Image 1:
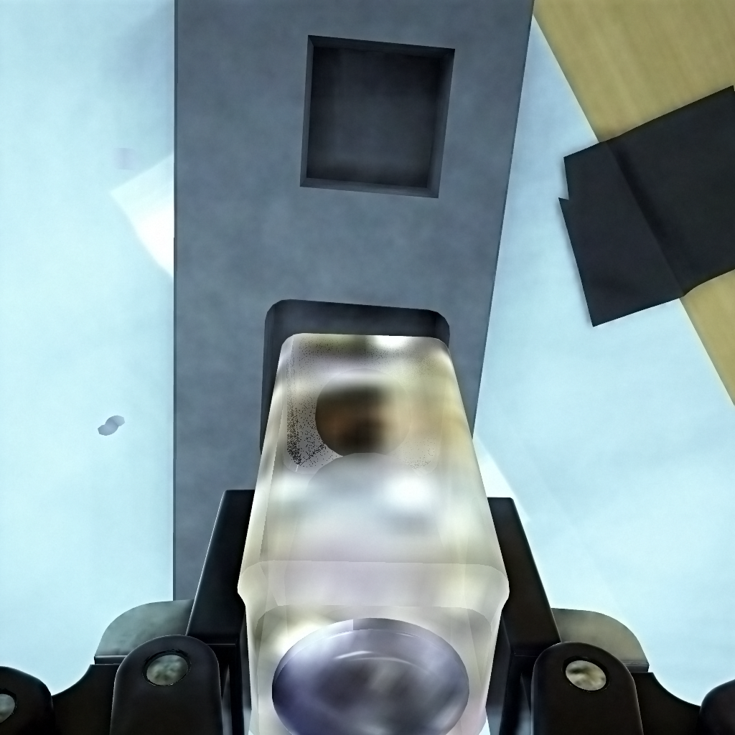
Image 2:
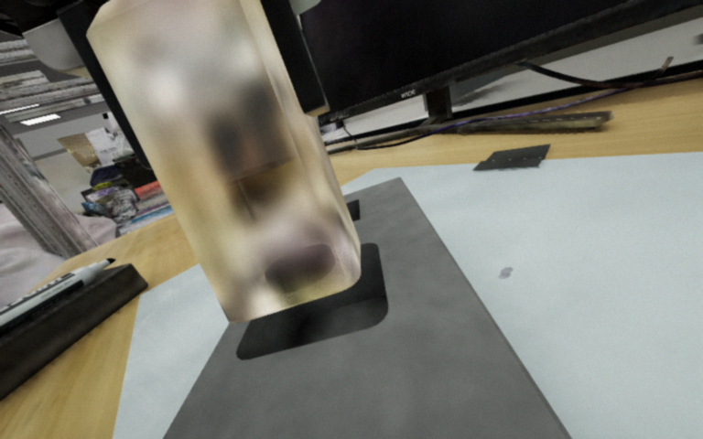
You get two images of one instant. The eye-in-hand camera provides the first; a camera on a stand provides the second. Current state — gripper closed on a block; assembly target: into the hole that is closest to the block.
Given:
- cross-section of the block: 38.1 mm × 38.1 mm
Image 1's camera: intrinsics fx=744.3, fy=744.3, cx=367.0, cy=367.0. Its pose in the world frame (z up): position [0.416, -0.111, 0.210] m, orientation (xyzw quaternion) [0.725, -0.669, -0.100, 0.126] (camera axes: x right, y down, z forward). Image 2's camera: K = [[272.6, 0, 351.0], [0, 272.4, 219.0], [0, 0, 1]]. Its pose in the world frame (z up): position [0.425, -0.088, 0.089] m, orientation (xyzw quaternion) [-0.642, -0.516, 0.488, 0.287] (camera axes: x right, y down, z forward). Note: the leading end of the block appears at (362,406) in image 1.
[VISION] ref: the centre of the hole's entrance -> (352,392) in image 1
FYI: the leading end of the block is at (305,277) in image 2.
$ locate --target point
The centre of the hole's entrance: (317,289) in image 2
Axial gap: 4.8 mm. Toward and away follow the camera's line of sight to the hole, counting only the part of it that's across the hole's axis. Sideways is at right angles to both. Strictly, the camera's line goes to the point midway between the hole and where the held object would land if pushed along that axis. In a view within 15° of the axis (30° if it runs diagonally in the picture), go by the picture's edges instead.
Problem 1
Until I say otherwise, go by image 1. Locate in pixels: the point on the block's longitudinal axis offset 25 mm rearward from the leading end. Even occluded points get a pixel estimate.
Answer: (364,469)
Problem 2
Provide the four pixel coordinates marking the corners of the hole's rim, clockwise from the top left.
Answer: (265,297), (452,311), (432,479), (258,467)
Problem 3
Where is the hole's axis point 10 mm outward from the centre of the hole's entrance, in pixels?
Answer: (352,407)
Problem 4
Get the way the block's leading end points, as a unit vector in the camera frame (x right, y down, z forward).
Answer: [-0.02, -0.47, 0.88]
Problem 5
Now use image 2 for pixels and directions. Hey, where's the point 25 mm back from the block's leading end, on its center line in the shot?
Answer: (274,204)
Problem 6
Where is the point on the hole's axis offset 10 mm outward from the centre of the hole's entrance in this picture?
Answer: (305,264)
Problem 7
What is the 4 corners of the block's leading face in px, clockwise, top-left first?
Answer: (269,271), (360,241), (362,286), (222,330)
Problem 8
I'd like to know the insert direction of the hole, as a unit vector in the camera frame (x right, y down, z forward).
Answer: [0.33, 0.87, 0.36]
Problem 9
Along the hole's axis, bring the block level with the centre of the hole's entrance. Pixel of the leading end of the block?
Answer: (310,289)
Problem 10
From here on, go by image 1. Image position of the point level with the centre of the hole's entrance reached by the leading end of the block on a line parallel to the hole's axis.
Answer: (362,399)
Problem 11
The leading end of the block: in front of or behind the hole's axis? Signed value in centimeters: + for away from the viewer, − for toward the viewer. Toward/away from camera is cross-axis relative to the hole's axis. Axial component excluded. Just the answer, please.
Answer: 0.19
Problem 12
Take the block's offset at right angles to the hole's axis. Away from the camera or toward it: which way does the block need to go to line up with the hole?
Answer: toward
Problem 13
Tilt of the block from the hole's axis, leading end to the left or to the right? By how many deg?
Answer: 0°
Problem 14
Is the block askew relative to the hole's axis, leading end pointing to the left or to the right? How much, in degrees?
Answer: 0°
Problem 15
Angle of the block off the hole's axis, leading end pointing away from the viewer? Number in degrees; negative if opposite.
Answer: -10
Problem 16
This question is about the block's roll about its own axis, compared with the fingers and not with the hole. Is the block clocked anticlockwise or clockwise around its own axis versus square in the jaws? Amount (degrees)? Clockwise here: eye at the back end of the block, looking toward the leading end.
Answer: clockwise, 1°
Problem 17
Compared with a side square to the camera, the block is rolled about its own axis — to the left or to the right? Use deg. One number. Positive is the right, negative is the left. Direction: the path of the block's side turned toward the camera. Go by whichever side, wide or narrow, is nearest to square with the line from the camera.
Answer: 4
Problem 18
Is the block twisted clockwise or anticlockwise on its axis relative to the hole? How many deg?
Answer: anticlockwise, 3°
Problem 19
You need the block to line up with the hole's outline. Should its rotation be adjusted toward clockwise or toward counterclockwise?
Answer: It should be adjusted toward clockwise.
